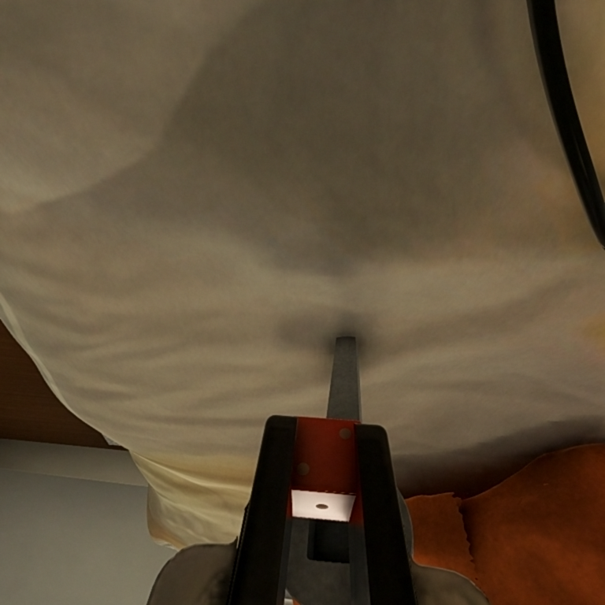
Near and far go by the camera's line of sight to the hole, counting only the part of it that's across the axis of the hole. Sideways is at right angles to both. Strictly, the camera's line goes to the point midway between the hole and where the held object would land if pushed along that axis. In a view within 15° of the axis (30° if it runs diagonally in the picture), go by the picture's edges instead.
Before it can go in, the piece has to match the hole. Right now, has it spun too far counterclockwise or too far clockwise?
counterclockwise
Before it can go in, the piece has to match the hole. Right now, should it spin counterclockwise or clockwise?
clockwise
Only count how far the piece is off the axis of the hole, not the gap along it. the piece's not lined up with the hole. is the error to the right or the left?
to the right
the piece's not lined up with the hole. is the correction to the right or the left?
to the left
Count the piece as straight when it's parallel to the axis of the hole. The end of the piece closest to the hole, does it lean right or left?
It leans left.
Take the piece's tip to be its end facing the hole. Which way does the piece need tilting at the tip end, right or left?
Right
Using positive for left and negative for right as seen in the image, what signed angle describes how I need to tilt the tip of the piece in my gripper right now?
-11°
